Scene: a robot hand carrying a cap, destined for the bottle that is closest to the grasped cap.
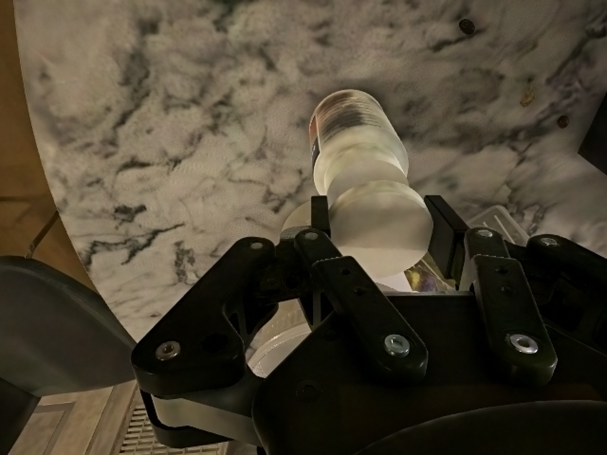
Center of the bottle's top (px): (367, 197)
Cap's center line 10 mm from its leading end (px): (379, 239)
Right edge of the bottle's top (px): (409, 185)
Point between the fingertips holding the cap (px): (373, 213)
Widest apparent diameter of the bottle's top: 85 px
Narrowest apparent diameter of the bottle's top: 68 px
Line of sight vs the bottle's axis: 34 degrees
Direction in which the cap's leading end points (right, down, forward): [-0.01, -0.58, 0.82]
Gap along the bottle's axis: 19.6 mm
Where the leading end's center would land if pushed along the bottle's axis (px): (368, 202)
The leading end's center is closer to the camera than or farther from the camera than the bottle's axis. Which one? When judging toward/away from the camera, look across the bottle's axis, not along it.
Farther
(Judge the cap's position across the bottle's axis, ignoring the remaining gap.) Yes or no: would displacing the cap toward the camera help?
Yes
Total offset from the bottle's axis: 3.0 mm
